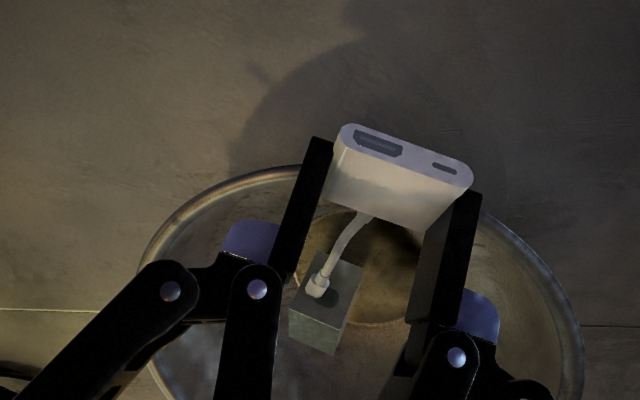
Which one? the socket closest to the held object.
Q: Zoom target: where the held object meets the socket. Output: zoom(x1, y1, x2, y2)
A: zoom(260, 240, 360, 340)
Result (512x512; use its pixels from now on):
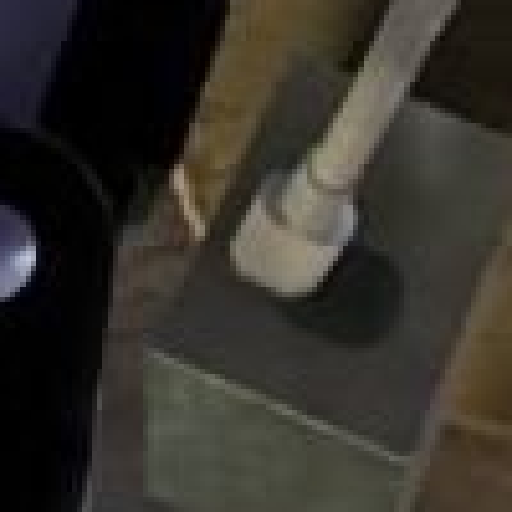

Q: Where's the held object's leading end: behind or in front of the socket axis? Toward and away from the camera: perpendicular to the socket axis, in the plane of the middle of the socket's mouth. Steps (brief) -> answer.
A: Leading end at (260, 283), socket at (335, 289)
Gap along the axis ≈ 1.8 mm
Pushed straight in, it lands at (260, 290)
Its miss has a component of 11.4 px toward the viewer
Scale that way ≈ 10.24 px/mm
Offset = 11.4 / 10.24 = 1.1 mm
Answer: in front

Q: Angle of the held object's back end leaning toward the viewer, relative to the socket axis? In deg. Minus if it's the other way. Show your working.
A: Leading end at (260, 283)
50 mm back along its center line: (405, 70)
If it were straight, that would be at (285, 13)
The difference has a component of 35.0 px toward the viewer
At about 11.95 px/mm, that's 35.0 / 11.95 = 2.9 mm
Its back end leans asin(2.9 / 50) = 3° that way, so its leading end points away from the viewer
Answer: 3

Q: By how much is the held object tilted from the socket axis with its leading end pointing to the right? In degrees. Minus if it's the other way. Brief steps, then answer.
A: Leading end at (260, 283)
50 mm back along its center line: (405, 70)
If it were straight, that would be at (285, 13)
The difference has a component of 126.8 px to the right
At about 13.59 px/mm, that's 126.8 / 13.59 = 9.3 mm
Its back end leans asin(9.3 / 50) = 11° that way, so its leading end points to the left
Answer: -11

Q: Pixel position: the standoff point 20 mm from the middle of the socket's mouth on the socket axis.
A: (350, 195)

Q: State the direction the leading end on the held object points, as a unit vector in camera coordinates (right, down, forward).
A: [-0.23, 0.49, 0.84]
